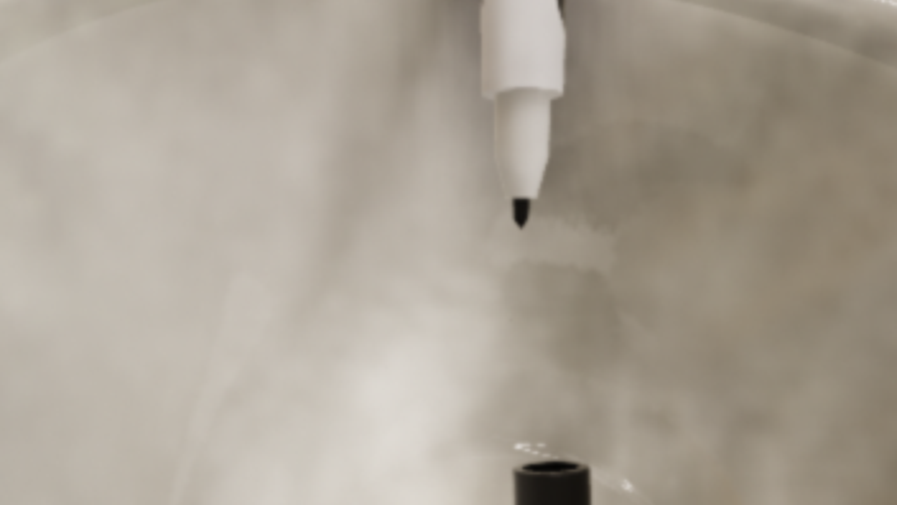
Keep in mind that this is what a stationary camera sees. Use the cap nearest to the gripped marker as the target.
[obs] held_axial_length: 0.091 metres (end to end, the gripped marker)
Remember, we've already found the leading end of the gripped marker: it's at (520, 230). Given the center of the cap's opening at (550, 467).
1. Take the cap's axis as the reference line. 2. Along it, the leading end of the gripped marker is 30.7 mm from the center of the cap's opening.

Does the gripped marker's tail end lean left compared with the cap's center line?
no
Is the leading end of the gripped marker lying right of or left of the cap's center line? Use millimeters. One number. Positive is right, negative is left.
-3
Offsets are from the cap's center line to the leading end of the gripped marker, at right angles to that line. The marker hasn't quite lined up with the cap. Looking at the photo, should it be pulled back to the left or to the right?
It should be pulled back to the right.
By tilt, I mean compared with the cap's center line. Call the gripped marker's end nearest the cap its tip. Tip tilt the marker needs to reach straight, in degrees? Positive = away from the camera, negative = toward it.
-11°
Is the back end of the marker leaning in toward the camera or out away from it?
toward
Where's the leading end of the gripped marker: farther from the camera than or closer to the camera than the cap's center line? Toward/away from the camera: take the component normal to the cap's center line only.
farther
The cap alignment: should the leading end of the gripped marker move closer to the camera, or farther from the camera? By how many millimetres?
closer, 5 mm
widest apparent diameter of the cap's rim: 58 px
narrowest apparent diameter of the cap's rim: 10 px
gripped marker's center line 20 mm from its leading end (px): (522, 58)
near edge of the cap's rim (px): (551, 472)
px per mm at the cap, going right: 7.8
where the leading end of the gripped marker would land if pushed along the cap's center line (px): (529, 462)
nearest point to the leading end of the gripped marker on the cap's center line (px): (542, 222)
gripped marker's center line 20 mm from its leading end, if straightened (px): (514, 69)
